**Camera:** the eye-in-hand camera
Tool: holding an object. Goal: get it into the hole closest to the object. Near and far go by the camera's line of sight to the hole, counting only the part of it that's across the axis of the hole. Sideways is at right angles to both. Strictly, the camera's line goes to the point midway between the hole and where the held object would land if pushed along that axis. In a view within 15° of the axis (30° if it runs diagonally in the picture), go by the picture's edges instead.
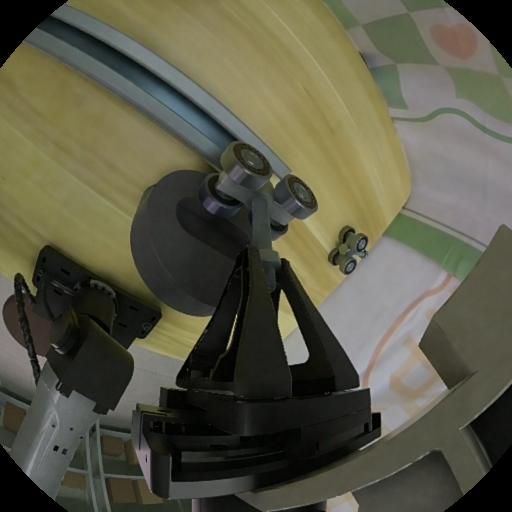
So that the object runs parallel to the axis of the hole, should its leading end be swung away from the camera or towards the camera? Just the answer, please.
towards
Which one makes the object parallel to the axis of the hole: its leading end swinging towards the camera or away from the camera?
towards
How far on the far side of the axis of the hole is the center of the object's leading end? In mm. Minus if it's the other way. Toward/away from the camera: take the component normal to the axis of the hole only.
15.0
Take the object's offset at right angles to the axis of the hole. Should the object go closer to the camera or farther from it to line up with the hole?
Closer
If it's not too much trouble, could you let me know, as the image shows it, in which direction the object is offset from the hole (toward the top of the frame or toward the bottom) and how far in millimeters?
Toward the top of the frame, 2.3 mm
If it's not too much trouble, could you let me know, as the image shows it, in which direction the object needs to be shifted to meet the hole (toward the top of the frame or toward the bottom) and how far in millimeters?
Toward the bottom of the frame, 2.3 mm
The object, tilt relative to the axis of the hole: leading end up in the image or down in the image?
down
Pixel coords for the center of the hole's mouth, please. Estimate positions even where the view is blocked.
(218, 231)
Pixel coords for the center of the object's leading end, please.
(242, 211)
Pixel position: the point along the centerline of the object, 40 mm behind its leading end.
(273, 181)
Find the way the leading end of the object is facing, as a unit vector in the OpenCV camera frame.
[-0.59, 0.42, 0.69]
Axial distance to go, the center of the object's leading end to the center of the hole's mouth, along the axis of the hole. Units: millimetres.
20.0 mm
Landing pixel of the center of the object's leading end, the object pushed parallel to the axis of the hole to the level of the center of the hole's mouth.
(226, 223)
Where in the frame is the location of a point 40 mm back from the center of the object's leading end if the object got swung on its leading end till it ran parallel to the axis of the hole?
(280, 186)
